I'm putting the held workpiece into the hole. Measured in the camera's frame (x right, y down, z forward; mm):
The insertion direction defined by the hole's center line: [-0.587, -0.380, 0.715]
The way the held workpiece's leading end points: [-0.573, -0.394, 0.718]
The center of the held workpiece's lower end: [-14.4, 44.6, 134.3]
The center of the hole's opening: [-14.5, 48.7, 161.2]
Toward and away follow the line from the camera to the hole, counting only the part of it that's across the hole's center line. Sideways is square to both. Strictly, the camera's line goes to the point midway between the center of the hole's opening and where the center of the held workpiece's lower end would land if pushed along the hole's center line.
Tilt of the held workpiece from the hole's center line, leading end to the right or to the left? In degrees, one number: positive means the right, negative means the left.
1
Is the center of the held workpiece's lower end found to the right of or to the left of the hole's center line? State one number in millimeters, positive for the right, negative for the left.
-4.6
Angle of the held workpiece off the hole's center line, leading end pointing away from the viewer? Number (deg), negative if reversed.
0
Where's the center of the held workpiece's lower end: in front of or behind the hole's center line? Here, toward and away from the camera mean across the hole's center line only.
in front
